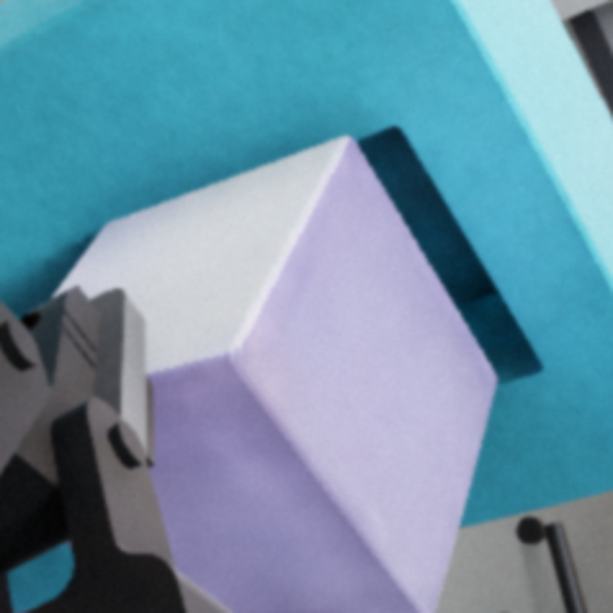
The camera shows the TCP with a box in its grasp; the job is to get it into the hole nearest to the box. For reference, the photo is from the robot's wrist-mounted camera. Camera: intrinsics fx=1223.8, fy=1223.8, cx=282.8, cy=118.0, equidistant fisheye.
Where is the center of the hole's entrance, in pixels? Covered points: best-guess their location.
(341, 301)
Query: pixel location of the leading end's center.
(300, 298)
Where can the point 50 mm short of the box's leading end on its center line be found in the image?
(189, 523)
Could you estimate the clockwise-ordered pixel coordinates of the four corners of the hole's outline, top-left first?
(137, 228), (398, 123), (546, 370), (294, 442)
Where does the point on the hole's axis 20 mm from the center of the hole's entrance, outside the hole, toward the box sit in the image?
(312, 380)
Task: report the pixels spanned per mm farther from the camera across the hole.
4.6
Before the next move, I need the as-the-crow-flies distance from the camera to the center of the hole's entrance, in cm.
20.4 cm
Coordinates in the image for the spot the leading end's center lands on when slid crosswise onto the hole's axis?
(337, 310)
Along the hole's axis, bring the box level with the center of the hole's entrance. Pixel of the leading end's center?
(303, 289)
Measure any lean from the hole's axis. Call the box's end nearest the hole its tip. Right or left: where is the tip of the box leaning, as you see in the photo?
right
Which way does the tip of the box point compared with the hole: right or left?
Right
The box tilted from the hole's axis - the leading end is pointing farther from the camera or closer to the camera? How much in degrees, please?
closer, 2.7 degrees
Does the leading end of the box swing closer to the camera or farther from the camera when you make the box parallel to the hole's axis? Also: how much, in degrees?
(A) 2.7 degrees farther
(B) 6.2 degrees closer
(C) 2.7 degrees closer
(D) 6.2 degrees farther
A
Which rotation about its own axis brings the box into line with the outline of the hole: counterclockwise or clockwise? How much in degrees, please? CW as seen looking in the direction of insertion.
counterclockwise, 0.2 degrees
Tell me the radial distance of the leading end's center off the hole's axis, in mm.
6.5 mm
